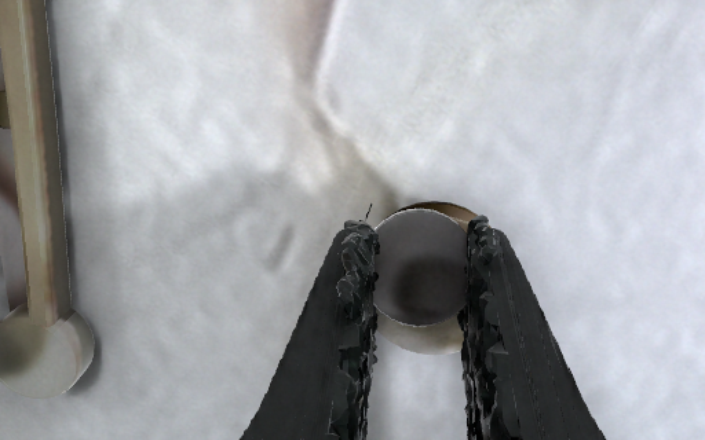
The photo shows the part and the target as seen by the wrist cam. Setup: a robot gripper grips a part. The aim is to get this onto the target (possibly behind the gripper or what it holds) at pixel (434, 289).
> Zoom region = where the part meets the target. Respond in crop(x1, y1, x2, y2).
crop(210, 40, 610, 440)
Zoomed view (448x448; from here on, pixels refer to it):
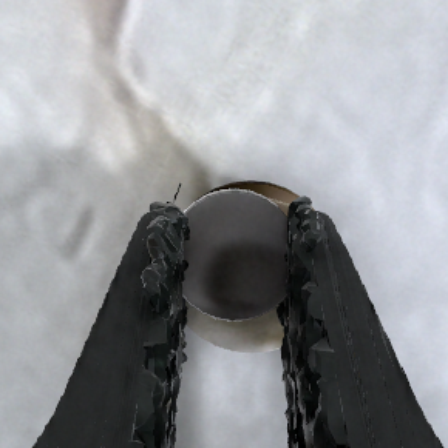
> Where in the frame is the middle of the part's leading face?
(233, 252)
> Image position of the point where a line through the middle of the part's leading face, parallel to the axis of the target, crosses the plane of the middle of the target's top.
(233, 242)
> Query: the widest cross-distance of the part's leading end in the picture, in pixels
128
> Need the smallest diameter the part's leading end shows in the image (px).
125
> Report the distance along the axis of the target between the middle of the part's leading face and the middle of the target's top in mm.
3.6 mm
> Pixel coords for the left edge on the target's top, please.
(166, 282)
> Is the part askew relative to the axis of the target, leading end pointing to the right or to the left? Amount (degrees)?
1.1° left
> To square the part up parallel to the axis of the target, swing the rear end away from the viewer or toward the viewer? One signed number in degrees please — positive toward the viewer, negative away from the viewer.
-14.3
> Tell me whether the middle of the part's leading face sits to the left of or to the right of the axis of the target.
Left
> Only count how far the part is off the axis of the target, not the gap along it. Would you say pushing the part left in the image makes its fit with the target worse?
Yes
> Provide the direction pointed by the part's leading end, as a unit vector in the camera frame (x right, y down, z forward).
[0.08, -0.08, 0.99]
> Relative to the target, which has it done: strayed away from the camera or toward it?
toward
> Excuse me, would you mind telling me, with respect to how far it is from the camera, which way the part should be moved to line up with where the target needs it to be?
Farther from the camera
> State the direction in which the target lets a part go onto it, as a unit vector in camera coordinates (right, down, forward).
[0.08, -0.32, 0.94]
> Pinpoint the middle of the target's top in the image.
(251, 278)
